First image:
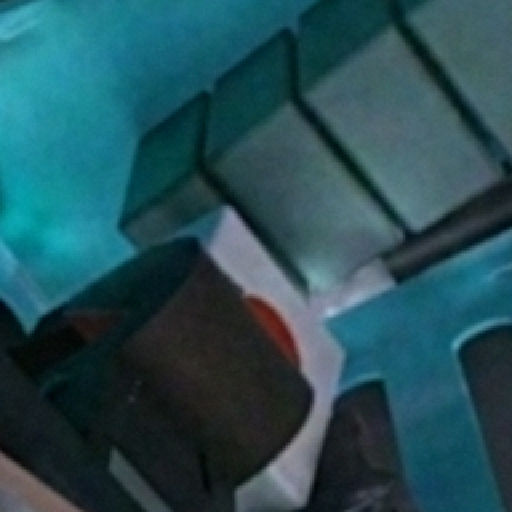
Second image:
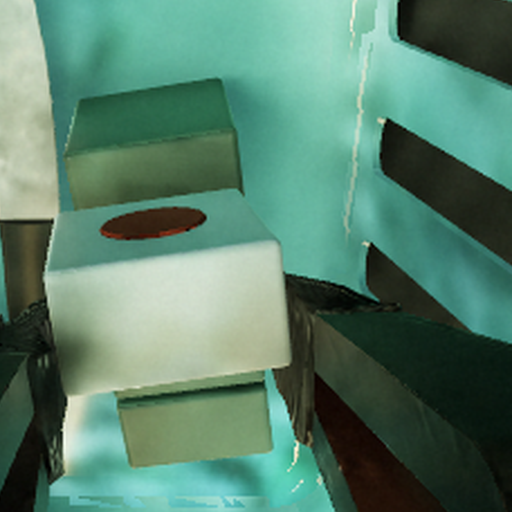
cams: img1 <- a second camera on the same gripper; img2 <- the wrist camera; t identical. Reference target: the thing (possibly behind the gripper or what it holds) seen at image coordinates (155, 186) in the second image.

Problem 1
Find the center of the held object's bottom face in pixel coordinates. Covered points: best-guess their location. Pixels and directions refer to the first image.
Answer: [244, 302]

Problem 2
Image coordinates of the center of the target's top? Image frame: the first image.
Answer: [214, 266]

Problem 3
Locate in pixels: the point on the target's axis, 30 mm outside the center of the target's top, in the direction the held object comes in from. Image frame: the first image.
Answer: [206, 359]

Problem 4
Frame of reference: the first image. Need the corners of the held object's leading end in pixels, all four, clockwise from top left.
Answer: [139, 252], [228, 201], [347, 352], [257, 393]

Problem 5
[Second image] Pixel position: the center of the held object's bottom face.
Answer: [153, 250]

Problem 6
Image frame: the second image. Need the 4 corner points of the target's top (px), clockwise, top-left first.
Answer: [60, 154], [237, 127], [247, 216], [79, 241]

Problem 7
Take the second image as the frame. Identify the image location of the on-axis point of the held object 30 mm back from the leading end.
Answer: [165, 301]

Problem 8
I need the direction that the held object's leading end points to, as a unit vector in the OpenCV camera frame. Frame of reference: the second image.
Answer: [-0.03, -0.27, 0.96]

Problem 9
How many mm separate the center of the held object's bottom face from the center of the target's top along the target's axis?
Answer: 16.6 mm

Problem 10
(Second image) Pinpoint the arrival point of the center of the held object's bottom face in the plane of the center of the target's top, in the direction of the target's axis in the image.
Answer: [152, 215]

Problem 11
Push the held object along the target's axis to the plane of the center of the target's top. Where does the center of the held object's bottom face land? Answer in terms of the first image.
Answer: [246, 254]

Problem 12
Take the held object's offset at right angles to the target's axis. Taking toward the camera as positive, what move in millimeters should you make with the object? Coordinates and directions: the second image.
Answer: 6.5 mm

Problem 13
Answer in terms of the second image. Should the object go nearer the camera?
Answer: Yes

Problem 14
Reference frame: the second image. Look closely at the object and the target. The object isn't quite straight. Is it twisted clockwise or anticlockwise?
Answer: clockwise

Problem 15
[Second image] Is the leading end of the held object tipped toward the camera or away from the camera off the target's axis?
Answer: away

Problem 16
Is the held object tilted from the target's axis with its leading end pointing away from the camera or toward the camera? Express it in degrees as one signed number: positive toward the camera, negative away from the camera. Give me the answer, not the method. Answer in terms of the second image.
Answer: -11

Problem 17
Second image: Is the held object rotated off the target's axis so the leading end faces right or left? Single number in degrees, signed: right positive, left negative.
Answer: -4

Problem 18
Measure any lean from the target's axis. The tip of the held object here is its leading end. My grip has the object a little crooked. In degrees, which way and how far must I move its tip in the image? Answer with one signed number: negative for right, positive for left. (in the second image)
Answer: -4°

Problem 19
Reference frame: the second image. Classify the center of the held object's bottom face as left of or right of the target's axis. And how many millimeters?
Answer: left, 0.8 mm

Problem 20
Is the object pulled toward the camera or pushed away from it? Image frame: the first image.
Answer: pulled

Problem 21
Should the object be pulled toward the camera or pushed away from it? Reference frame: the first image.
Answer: pushed
